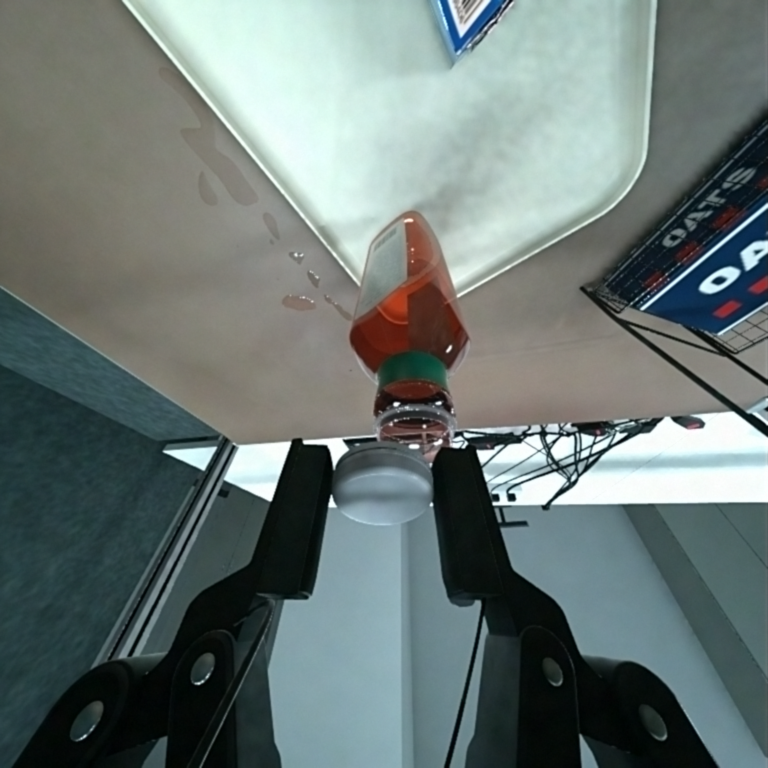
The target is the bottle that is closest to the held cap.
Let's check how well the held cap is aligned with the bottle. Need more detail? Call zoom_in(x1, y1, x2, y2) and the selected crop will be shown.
zoom_in(240, 360, 470, 590)
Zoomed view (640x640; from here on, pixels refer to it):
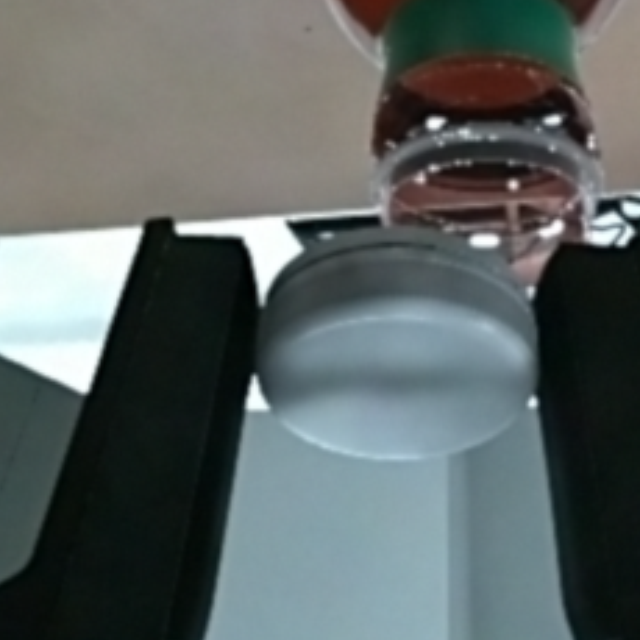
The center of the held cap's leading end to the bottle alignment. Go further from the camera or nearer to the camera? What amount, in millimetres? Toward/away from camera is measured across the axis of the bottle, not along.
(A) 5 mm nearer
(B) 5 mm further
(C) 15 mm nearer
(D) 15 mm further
B
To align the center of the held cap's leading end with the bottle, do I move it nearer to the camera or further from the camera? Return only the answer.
Further
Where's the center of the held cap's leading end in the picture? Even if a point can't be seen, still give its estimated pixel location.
(397, 317)
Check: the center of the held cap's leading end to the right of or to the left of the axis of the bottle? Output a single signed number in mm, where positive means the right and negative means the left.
-14
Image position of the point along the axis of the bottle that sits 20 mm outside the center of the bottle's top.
(493, 405)
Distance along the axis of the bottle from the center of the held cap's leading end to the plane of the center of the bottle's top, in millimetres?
10 mm
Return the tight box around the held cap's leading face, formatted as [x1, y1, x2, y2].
[263, 225, 531, 390]
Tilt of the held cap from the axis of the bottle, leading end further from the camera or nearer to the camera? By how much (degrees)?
Further, 15.4°
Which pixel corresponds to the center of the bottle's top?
(487, 271)
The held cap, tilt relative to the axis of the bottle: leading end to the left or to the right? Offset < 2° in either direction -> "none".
Left
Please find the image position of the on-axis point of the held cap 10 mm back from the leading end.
(397, 380)
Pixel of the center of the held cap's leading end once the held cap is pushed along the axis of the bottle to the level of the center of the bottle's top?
(400, 256)
